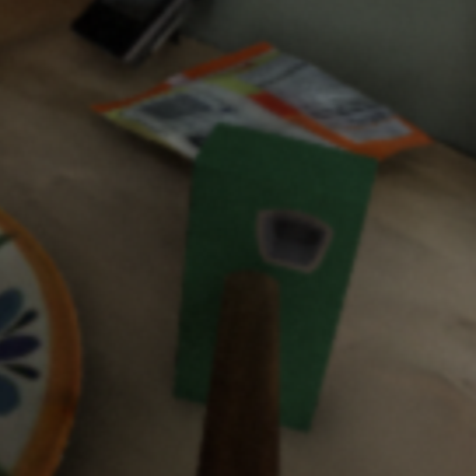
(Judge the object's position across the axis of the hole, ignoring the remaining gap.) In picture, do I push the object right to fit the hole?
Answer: Yes

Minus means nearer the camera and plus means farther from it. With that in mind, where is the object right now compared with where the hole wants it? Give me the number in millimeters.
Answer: +8 mm

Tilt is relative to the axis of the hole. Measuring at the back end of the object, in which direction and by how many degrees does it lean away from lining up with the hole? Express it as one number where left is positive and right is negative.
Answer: -8°

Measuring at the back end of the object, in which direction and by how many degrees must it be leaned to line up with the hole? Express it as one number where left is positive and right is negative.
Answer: +8°

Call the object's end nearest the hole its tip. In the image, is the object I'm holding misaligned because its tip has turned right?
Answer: No

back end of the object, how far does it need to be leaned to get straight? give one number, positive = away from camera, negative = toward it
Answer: +13°

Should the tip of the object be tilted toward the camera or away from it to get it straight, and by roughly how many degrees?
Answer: Toward the camera, 13°

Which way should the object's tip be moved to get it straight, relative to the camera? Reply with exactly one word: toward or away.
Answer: toward
